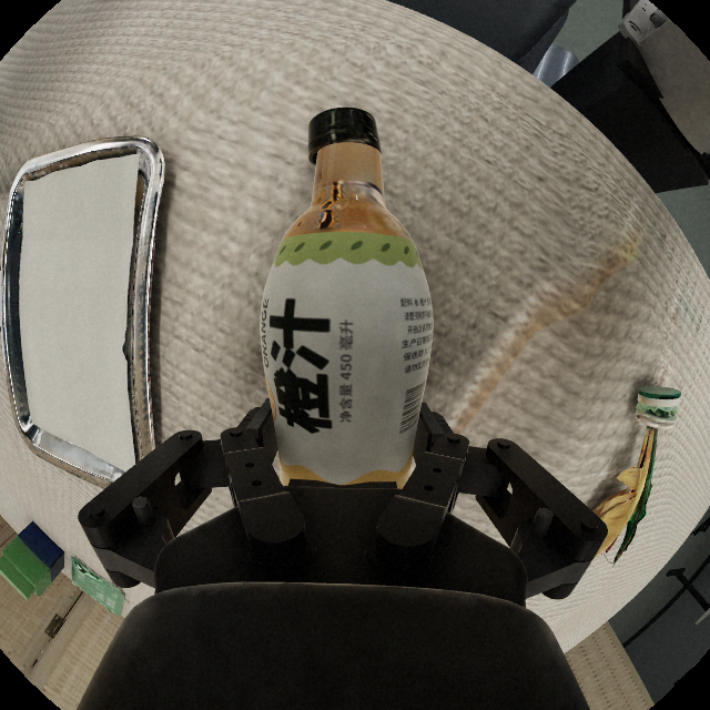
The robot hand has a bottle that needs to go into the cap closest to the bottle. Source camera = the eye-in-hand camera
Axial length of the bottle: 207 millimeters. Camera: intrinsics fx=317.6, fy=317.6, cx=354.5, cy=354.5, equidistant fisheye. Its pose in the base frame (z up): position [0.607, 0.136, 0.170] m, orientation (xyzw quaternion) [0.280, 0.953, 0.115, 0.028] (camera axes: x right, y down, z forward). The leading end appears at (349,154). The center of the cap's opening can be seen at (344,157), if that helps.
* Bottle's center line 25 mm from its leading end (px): (348,210)
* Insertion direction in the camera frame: [-0.08, -0.97, -0.24]
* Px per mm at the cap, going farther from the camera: 0.8
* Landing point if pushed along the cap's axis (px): (348,150)
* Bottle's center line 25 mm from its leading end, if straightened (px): (354,210)
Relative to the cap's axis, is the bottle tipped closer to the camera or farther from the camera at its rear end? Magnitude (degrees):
1 degree closer
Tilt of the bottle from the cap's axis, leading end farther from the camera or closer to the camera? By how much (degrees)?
1 degree farther
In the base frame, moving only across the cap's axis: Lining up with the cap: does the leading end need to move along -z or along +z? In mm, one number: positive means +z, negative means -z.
-7.0
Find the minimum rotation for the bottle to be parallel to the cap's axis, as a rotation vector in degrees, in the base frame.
[-1, 0, 6]
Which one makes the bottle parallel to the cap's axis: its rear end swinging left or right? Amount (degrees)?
6 degrees right
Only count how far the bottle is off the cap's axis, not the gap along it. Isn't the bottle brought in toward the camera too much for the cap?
Yes
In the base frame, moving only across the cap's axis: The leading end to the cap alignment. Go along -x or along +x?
+x
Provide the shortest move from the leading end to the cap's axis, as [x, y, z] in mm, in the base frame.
[1.5, -0.8, -7.0]
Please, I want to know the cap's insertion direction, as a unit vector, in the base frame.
[-0.47, -0.88, 0.00]
